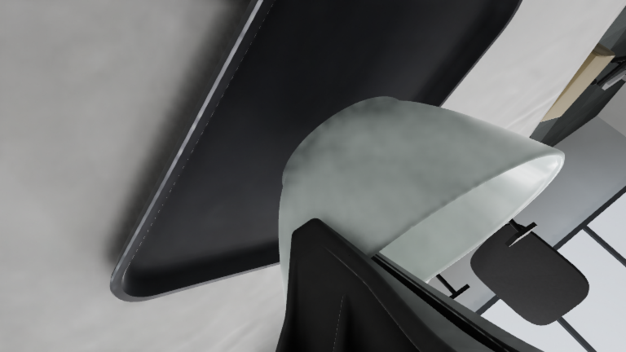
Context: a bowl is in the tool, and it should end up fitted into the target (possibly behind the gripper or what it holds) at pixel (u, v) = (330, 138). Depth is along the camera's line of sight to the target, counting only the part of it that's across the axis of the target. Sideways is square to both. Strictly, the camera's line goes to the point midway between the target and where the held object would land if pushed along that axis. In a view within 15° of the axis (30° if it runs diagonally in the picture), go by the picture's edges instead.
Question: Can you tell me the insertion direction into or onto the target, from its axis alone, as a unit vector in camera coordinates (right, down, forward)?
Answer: [-0.58, -0.69, 0.43]
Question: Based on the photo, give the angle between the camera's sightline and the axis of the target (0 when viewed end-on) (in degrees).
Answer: 62°
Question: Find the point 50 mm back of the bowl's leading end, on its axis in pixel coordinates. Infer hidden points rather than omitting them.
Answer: (414, 245)
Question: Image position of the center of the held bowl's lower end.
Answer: (345, 150)
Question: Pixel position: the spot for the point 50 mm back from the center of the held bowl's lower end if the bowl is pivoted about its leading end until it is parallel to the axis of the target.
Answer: (425, 237)
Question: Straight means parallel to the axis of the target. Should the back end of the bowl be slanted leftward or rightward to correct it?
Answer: It should be slanted rightward.
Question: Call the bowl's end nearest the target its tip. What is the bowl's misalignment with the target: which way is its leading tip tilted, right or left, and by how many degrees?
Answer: Right, 6 degrees
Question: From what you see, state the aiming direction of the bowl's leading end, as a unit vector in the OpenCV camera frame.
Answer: [-0.50, -0.75, 0.43]
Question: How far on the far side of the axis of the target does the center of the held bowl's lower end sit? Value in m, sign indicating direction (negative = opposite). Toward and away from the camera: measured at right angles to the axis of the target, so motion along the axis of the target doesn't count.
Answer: -0.007
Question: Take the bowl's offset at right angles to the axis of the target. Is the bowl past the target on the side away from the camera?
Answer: No
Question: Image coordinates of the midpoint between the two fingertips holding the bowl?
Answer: (313, 227)
